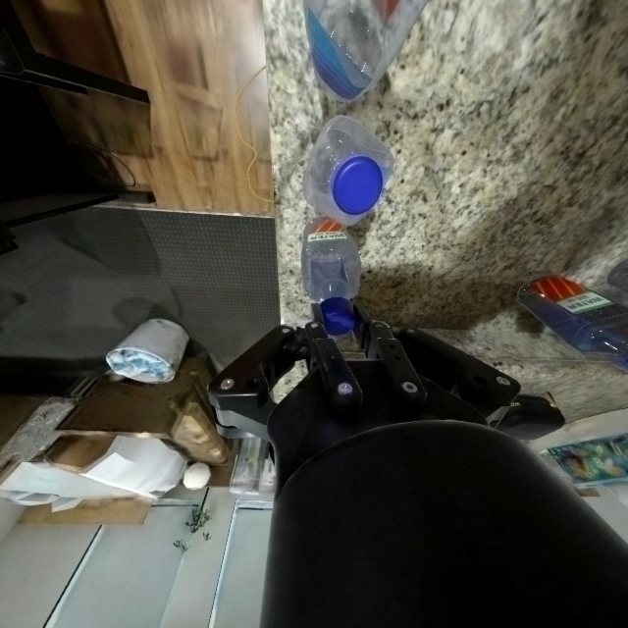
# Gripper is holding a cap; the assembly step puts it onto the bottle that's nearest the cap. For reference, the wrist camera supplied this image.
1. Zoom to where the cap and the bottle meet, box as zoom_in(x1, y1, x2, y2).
zoom_in(280, 260, 380, 360)
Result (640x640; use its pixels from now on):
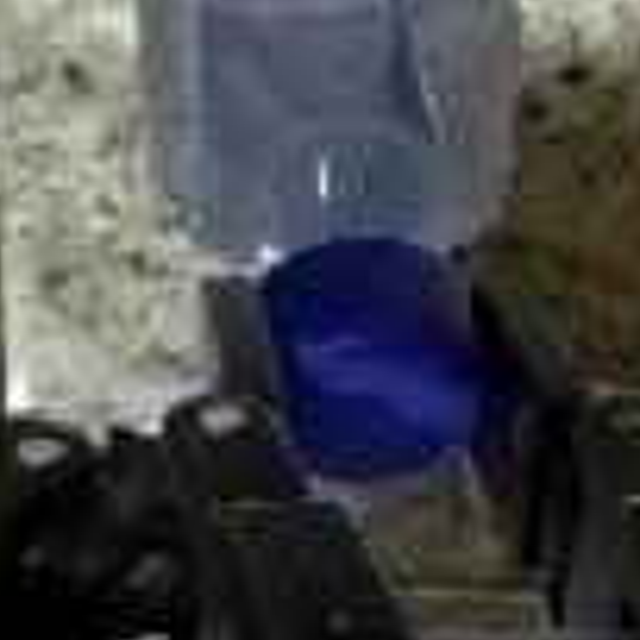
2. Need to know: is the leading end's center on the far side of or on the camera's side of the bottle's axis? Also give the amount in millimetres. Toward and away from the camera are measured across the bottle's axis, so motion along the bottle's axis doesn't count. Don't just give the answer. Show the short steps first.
Leading end at (353, 321), bottle at (360, 267)
Gap along the axis ≈ 11.8 mm
Pushed straight on, it lands at (345, 270)
Its miss has a component of 0.2 px away from the camera
Scale that way ≈ 5.52 px/mm
Offset = 0.2 / 5.52 = 0.0 mm
Answer: 0.0 mm
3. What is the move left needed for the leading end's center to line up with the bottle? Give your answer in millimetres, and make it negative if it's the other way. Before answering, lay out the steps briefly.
Leading end at (353, 321), bottle at (360, 267)
Gap along the axis ≈ 11.8 mm
Pushed straight on, it lands at (345, 270)
Its miss has a component of 14.5 px left
Scale that way ≈ 6.98 px/mm
Offset = 14.5 / 6.98 = 2.1 mm
Answer: -2.1
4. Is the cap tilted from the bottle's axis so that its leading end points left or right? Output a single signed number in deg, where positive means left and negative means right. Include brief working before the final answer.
Leading end at (353, 321)
10 mm back along its center line: (361, 373)
If it were straight, that would be at (359, 370)
The difference has a component of 1.3 px right
At about 7.66 px/mm, that's 1.3 / 7.66 = 0.2 mm
Its back end leans asin(0.2 / 10) = 1° that way, so its leading end points left
Answer: 1
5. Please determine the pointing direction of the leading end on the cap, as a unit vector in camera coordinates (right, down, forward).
[-0.04, -0.69, 0.72]
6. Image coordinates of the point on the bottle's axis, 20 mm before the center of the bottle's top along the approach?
(374, 358)
